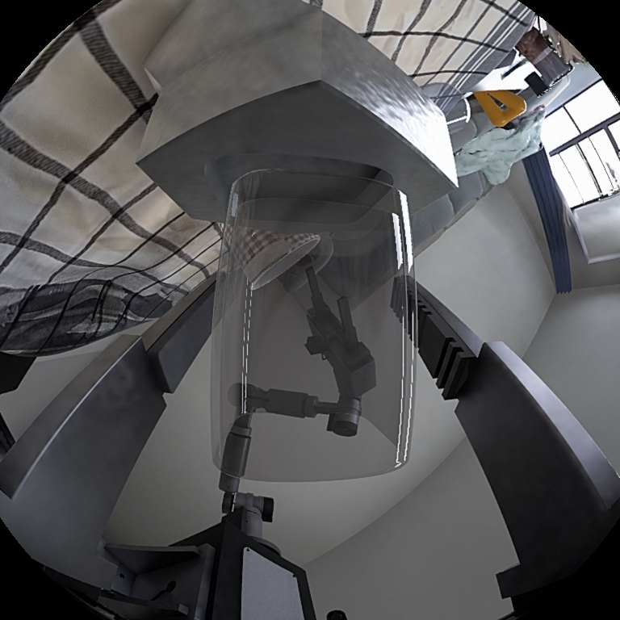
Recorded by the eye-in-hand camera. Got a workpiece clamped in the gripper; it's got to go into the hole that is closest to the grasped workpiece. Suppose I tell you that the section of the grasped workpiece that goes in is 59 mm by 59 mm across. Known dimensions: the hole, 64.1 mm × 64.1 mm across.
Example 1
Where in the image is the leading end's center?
(314,212)
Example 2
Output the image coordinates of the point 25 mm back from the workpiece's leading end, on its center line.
(312,275)
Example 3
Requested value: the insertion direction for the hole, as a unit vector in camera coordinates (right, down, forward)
[0.04, -1.00, -0.03]
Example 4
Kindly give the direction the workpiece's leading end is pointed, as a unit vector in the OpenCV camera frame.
[0.03, -1.00, 0.09]
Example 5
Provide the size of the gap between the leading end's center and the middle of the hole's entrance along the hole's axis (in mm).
6.3
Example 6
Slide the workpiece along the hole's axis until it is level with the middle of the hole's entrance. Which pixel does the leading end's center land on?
(315,197)
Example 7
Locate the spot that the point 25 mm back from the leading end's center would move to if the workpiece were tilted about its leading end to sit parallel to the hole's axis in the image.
(312,276)
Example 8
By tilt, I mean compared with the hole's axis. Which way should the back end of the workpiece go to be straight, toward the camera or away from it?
Away from the camera, by 7°.
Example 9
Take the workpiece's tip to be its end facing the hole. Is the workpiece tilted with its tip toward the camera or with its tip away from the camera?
It's tilted 7° with its tip away from the camera.
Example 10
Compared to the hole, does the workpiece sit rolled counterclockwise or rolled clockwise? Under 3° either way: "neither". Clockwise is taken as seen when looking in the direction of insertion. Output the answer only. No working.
neither
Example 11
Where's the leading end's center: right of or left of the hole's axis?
right
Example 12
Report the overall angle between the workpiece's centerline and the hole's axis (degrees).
7
